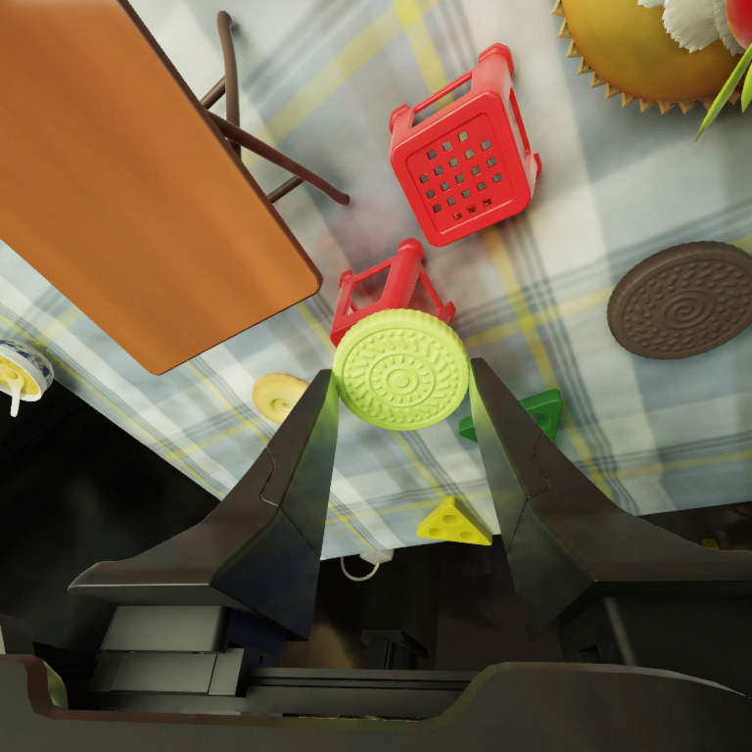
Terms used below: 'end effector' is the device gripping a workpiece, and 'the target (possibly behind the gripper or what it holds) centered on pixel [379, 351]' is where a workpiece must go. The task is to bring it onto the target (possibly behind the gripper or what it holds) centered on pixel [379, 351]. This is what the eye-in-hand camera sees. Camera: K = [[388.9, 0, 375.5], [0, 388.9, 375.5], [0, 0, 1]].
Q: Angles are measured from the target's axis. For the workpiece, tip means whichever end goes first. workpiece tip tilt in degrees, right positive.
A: -7
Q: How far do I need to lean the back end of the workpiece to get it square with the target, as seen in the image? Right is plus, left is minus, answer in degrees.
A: -7°
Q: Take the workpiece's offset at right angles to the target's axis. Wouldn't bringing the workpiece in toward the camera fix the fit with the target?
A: No
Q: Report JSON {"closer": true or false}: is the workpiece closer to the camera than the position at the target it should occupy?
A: {"closer": true}
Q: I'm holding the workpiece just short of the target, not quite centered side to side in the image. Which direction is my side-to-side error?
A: Rightward.
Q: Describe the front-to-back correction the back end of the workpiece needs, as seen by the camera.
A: Leaning away from the camera
